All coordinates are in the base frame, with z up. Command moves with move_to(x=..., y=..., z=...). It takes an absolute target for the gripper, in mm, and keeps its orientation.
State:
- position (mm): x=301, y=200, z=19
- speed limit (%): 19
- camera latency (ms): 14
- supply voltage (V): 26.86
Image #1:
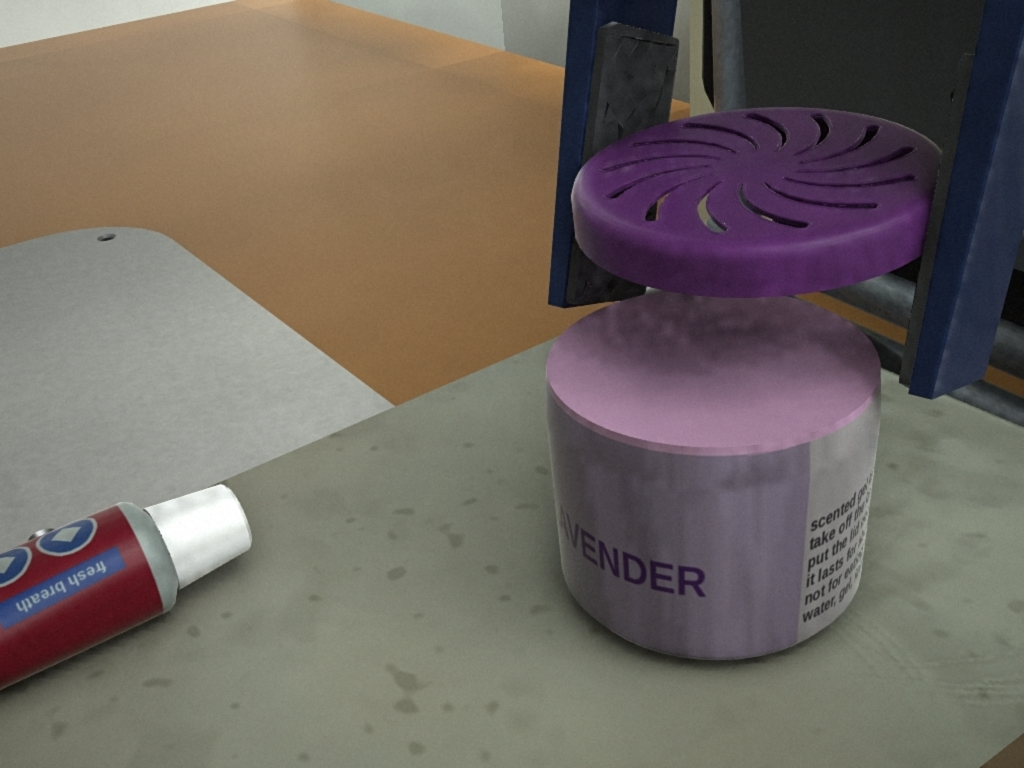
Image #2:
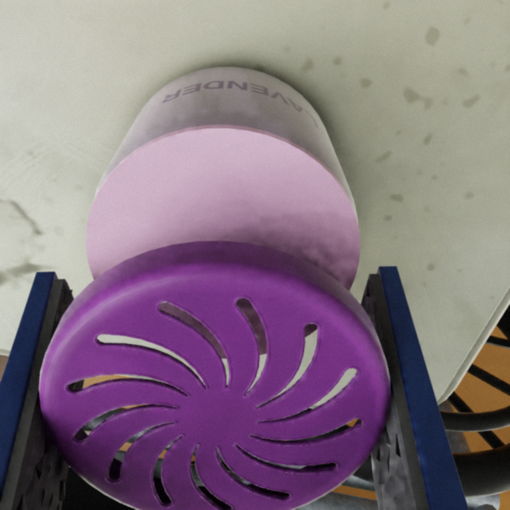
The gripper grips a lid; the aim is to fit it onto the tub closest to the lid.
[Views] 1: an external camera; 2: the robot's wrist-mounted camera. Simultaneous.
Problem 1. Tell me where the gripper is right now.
x=301, y=200, z=19

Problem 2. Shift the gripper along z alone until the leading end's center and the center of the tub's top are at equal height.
move_to(x=301, y=200, z=-3)

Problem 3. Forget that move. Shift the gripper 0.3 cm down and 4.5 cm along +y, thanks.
move_to(x=301, y=245, z=16)
